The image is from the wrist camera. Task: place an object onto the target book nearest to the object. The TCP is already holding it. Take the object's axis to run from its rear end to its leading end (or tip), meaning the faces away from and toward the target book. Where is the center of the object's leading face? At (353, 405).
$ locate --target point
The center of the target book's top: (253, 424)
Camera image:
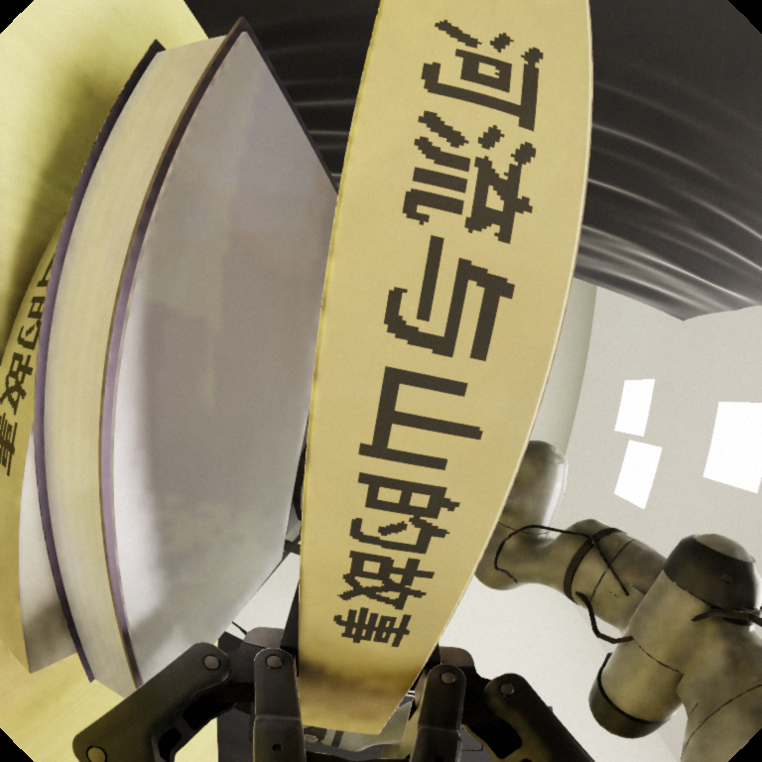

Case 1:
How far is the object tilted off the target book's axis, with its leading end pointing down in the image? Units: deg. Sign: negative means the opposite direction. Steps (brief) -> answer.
Leading end at (353, 405)
30 mm back along its center line: (424, 418)
If it were straight, that would be at (423, 423)
The difference has a component of 6.2 px up in the image
At about 2.43 px/mm, that's 6.2 / 2.43 = 2.6 mm
Its rear end leans asin(2.6 / 30) = 5° that way, so its leading end points down in the image
Final answer: +5

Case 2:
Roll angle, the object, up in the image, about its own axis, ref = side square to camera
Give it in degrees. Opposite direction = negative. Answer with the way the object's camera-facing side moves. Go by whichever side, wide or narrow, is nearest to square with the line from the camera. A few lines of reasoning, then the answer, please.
Across its leading end, its midline runs from (327, 601) to (406, 86)
Square to the camera, that would run from (311, 664) to (403, 148)
So it's rolled about 23° down in the image
Final answer: -23

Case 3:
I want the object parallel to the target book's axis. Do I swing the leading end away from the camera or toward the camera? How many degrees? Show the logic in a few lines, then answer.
If it were straight, the object would be seen about 80° from end-on
It's seen about 85° from end-on
Its rear end leans 85 - 80 = 5° away from the camera, so its leading end points toward the camera
Final answer: Away, 5°

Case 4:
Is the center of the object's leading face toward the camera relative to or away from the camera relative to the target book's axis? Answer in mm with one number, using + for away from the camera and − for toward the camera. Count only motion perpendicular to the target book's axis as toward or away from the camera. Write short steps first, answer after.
Leading end at (353, 405), target book at (253, 424)
Gap along the axis ≈ 38.6 mm
Pushed straight on, it lands at (269, 383)
Its miss has a component of 4.7 px away from the camera
Scale that way ≈ 0.94 px/mm
Offset = 4.7 / 0.94 = 5.0 mm
Final answer: +5.0

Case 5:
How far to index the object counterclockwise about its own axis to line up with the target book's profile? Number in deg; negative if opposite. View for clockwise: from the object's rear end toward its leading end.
-14
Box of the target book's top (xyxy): [155, 31, 355, 719]
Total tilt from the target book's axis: 7°
